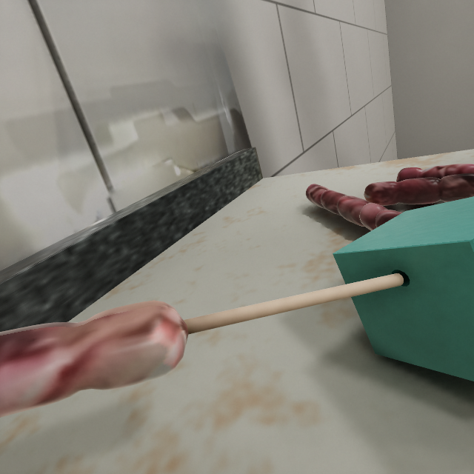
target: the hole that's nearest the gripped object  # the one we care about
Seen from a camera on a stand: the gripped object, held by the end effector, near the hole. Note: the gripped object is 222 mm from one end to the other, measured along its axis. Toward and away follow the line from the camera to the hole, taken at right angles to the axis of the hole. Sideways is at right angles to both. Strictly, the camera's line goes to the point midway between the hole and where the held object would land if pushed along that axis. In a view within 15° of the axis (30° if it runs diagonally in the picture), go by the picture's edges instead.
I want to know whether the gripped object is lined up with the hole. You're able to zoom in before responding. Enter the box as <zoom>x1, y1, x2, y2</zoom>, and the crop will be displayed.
<zoom>340, 240, 440, 340</zoom>
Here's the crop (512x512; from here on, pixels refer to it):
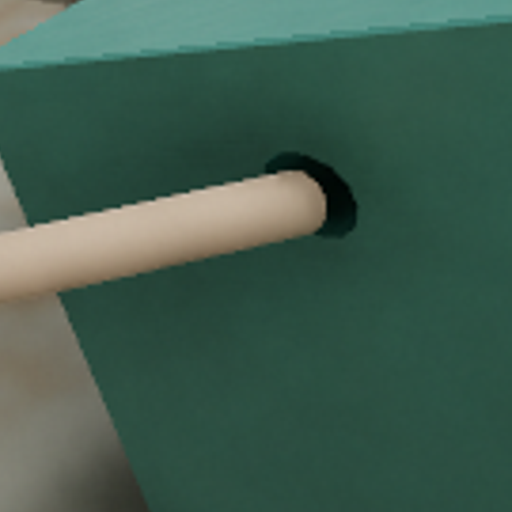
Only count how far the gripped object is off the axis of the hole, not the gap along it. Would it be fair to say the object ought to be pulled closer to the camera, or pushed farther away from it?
pushed
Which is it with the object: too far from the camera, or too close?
Too close to the camera, 2.8 mm.
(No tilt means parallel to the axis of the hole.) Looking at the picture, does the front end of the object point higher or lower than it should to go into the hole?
lower
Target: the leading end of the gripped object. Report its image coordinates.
(307, 200)
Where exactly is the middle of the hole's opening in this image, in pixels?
(309, 195)
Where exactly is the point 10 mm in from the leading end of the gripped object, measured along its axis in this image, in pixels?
(180, 230)
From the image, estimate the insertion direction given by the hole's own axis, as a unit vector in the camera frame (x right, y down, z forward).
[0.83, -0.39, 0.40]
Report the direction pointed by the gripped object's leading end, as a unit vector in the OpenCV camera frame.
[0.95, -0.16, 0.27]
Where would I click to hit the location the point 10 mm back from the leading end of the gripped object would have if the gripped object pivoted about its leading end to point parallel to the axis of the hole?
(207, 270)
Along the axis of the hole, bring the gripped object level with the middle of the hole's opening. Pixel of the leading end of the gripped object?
(335, 180)
